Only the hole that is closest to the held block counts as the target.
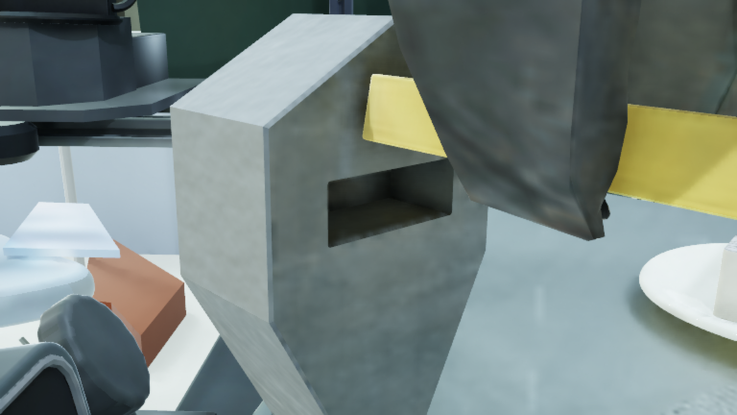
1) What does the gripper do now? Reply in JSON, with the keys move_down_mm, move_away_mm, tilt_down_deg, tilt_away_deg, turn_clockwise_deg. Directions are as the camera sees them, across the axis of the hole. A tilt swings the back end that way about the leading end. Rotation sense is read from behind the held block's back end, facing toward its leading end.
{"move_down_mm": 14.9, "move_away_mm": -0.2, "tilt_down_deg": -1, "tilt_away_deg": 0, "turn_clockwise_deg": -11}
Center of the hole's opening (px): [395, 199]
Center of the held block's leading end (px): [425, 114]
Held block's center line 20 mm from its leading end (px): [525, 131]
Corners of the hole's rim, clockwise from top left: [327, 181], [454, 157], [451, 214], [327, 248]
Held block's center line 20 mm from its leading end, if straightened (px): [525, 130]
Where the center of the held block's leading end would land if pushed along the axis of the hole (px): [414, 113]
